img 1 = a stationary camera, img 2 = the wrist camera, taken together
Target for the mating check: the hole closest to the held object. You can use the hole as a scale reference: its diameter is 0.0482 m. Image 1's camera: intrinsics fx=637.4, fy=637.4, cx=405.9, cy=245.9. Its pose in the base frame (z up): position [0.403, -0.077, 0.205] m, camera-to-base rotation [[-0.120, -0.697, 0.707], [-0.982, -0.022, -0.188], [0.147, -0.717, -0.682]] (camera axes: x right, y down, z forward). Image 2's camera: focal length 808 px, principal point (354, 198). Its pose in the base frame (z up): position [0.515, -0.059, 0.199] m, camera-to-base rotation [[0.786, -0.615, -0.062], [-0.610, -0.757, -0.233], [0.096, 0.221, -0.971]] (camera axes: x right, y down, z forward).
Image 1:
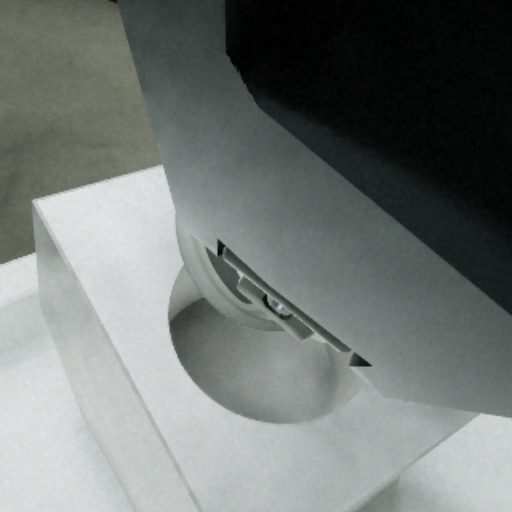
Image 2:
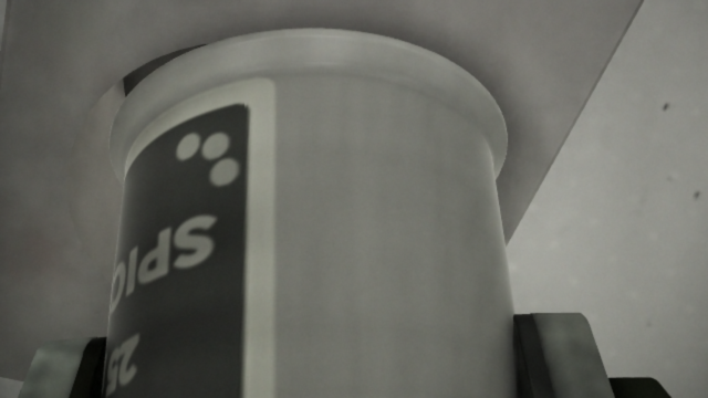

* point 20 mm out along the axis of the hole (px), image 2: (238, 307)
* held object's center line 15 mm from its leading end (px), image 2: (313, 265)
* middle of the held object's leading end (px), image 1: (267, 230)
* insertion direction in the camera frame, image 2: [-0.04, -0.55, 0.83]
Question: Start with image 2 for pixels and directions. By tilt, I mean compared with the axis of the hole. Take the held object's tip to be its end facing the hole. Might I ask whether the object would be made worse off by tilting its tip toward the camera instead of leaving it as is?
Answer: Yes
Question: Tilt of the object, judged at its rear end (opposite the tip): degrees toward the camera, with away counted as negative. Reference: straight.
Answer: -26°
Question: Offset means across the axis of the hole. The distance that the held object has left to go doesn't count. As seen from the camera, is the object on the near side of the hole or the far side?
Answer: near
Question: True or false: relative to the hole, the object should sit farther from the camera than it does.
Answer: True
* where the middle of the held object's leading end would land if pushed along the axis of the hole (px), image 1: (258, 251)
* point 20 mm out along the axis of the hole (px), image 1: (308, 276)
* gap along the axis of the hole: 9 mm
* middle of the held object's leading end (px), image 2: (310, 149)
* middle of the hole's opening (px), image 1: (282, 316)
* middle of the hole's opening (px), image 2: (250, 209)
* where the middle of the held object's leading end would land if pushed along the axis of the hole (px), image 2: (311, 112)
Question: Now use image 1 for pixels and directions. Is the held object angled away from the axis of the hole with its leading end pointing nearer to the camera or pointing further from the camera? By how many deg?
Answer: 6° further
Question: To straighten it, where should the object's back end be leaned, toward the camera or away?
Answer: It should be leaned away from the camera.
